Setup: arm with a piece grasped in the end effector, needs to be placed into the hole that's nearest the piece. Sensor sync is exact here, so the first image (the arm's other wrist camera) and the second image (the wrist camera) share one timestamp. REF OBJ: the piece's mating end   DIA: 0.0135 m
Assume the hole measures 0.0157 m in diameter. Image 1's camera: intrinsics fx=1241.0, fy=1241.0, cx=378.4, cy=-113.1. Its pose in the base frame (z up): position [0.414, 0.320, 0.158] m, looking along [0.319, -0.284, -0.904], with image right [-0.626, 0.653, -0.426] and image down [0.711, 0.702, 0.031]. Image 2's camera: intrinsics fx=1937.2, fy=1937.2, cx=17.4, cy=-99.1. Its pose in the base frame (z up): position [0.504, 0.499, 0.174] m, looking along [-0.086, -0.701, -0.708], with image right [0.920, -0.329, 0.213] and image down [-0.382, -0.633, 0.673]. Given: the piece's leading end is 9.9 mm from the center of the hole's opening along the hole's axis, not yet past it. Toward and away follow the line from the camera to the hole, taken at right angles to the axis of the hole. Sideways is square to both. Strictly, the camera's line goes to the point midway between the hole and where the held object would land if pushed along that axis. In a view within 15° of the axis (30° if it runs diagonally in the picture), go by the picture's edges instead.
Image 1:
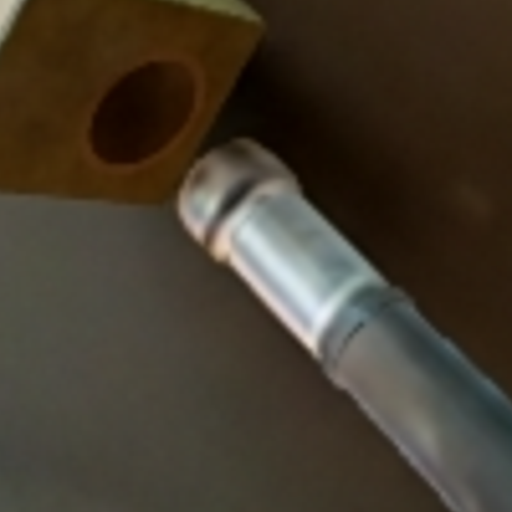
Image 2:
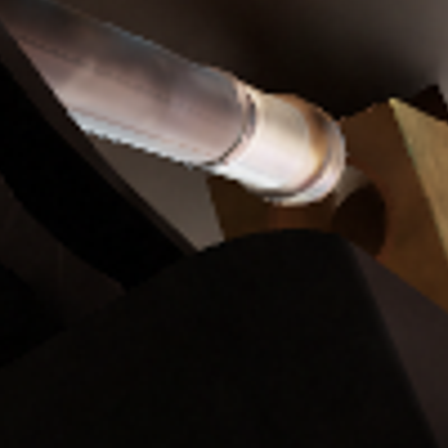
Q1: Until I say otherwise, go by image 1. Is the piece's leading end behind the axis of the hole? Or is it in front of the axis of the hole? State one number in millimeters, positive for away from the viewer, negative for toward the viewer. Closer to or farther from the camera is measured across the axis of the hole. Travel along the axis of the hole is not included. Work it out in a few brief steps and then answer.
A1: Image 1: leading end at [217, 178], hole at [144, 113]
Image 2: leading end at [301, 156], hole at [331, 222]
Let g be the gap along the axis, d the offset away from image 1's camera, and s the offset to the right in image 1
s ≈ 0.9 mm
In image 1 it looks 12.3 mm out along the axis: 0.76 g + 0.66 d = 12.3
In image 2 it looks -7.1 mm across the axis (down is positive): -0.98 d + 0.19 s = -7.1
Solving: g = 9.7 mm, d = 7.4 mm
Answer: 7.4

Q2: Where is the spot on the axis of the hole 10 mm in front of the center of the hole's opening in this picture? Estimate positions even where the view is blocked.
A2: [187, 157]

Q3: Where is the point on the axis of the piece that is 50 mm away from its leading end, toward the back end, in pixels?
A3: [491, 464]

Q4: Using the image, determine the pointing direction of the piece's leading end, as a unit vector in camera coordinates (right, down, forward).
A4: [-0.64, -0.44, 0.63]

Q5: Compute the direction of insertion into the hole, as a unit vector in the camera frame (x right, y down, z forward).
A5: [-0.64, -0.43, 0.63]

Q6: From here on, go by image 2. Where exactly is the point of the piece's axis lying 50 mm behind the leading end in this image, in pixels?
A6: [128, 89]

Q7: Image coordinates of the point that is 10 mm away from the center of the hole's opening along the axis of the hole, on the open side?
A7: [302, 213]

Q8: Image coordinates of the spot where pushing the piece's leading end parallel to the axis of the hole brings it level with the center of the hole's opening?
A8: [329, 166]

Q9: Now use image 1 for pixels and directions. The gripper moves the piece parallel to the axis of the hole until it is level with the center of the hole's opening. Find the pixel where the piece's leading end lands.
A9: [175, 134]

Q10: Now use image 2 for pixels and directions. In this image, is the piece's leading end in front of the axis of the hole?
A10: No

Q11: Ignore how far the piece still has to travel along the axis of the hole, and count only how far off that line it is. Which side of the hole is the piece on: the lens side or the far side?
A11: the far side

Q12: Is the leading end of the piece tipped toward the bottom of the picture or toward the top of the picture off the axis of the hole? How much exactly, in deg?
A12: Down, 1°
